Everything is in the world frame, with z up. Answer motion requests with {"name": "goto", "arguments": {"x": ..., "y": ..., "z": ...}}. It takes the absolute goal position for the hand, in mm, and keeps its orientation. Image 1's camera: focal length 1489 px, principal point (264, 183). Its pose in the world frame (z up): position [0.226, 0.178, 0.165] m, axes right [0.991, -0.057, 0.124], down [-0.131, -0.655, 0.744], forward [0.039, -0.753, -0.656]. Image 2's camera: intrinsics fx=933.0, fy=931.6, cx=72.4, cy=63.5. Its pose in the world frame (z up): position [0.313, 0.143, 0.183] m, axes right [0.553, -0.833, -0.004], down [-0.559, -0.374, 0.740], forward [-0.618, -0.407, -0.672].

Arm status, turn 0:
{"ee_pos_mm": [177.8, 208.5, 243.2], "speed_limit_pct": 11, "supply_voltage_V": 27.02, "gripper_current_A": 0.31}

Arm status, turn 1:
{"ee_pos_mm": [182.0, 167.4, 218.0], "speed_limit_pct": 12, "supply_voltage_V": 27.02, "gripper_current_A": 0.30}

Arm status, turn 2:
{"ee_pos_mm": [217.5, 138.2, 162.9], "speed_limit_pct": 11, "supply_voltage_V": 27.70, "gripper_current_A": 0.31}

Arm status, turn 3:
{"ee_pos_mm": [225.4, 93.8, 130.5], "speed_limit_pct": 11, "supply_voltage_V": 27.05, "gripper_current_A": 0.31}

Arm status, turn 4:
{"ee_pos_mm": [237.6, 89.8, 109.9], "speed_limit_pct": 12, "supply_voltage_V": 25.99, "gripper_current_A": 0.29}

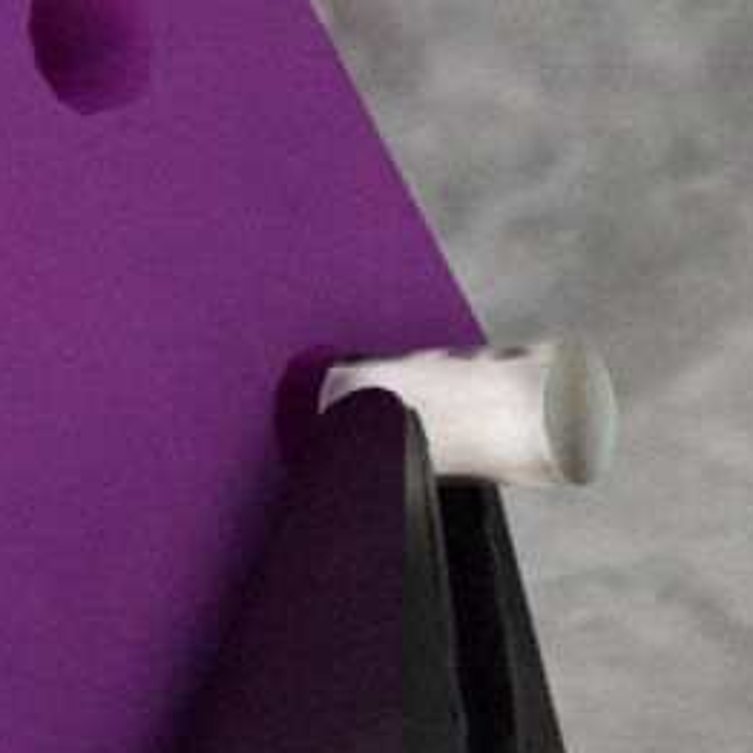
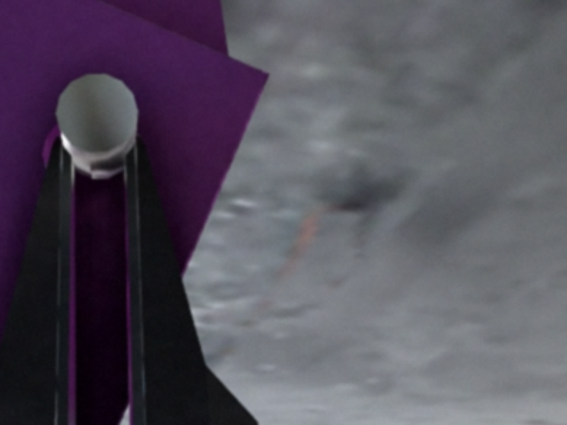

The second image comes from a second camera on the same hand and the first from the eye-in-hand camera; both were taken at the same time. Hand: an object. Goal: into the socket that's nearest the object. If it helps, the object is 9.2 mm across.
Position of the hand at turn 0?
[177.8, 208.5, 243.2]
